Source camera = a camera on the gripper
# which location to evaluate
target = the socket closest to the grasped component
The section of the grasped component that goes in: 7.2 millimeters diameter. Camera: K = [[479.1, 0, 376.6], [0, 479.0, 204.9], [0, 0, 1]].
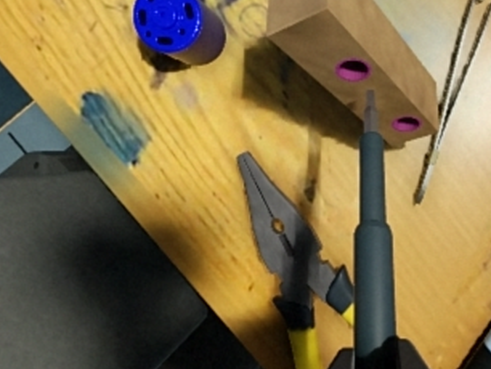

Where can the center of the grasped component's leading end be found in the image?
(370, 90)
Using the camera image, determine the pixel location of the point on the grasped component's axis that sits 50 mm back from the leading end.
(373, 241)
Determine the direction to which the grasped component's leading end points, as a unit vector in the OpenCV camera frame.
[-0.02, -0.90, 0.44]
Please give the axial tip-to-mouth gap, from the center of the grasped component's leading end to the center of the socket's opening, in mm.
7 mm
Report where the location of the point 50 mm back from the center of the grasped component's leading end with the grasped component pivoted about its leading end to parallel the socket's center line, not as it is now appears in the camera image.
(371, 246)
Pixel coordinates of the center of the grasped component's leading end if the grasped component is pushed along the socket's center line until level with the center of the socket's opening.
(370, 70)
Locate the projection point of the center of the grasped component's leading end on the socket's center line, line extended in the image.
(353, 89)
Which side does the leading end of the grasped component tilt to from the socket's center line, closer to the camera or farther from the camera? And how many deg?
Farther, 4 degrees
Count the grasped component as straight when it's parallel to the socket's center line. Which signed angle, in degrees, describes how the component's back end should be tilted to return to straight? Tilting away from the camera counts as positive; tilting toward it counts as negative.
+4°
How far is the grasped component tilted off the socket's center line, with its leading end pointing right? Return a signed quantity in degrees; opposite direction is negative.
0
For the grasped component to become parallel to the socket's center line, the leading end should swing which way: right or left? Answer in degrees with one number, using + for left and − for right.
0
